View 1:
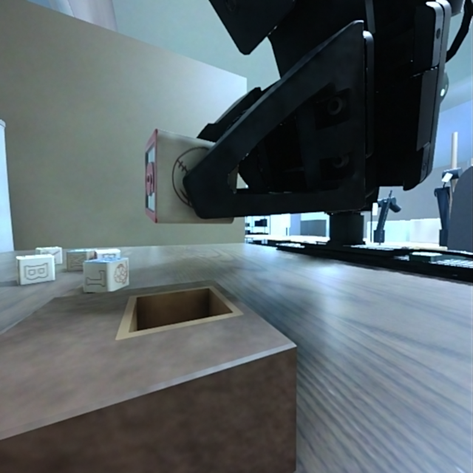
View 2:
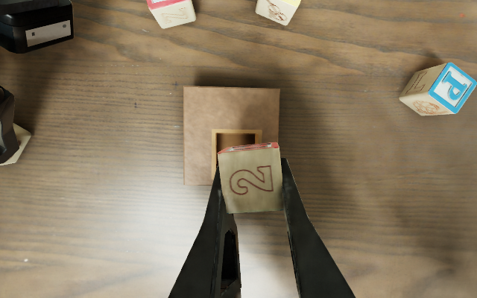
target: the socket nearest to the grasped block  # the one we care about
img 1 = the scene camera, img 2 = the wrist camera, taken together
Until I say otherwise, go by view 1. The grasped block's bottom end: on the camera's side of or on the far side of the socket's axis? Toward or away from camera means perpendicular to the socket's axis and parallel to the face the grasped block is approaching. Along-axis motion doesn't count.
far side

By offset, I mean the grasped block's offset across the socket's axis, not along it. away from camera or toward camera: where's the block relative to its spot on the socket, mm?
away from camera, 9.8 mm

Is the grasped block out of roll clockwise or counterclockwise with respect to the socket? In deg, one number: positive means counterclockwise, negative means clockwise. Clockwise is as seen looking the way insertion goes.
8

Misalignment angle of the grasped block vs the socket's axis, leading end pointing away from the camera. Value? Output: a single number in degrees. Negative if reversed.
10

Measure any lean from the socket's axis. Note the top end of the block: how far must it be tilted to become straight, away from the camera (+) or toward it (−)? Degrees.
10°

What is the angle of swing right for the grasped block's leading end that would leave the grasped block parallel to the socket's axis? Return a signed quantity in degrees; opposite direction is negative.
3

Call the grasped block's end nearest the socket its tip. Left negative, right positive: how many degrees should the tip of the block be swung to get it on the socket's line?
3°

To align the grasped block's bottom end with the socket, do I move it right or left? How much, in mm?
left, 3.3 mm

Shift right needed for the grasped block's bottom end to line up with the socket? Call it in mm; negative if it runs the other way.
-3.3
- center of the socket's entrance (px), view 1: (179, 304)
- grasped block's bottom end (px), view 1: (187, 219)
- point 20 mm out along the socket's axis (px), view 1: (179, 252)
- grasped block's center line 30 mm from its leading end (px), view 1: (189, 146)
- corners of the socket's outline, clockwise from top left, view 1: (136, 297), (208, 287), (233, 312), (128, 333)
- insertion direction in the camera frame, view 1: [0.00, 1.00, 0.03]
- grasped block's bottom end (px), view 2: (254, 169)
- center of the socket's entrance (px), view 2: (236, 154)
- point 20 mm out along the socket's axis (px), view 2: (238, 158)
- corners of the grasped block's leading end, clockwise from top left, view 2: (227, 146), (276, 141), (281, 191), (233, 195)
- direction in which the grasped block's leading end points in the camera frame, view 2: [0.13, -0.11, 0.99]
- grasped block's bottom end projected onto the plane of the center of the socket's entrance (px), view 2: (248, 161)
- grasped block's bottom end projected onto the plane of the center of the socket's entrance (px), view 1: (188, 295)

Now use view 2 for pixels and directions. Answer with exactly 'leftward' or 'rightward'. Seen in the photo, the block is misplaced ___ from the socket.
rightward

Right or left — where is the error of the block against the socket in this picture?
Right
